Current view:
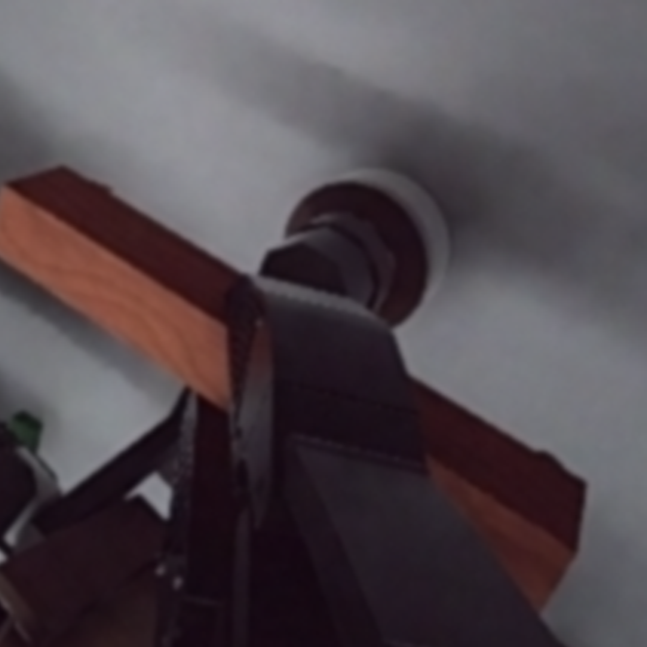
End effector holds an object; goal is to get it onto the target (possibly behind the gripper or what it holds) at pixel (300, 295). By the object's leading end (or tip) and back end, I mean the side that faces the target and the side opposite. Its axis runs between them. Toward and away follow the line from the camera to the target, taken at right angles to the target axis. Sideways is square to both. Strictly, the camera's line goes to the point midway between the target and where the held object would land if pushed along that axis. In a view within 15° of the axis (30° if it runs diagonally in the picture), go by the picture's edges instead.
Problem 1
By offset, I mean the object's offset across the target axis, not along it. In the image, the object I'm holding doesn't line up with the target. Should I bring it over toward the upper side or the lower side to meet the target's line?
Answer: upper

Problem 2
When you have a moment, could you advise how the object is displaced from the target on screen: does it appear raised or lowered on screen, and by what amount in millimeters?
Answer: Lowered, 3.9 mm

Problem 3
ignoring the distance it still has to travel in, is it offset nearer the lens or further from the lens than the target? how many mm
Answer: nearer the lens, 2.2 mm

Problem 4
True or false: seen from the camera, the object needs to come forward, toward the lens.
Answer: False

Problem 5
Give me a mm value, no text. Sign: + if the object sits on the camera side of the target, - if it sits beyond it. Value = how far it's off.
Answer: 2.2

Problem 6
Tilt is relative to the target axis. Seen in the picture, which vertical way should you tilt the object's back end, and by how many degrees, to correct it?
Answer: Up, 3°

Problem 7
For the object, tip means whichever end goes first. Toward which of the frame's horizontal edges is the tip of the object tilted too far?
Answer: Toward the top edge

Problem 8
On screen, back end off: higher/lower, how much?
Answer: Lower, 3°
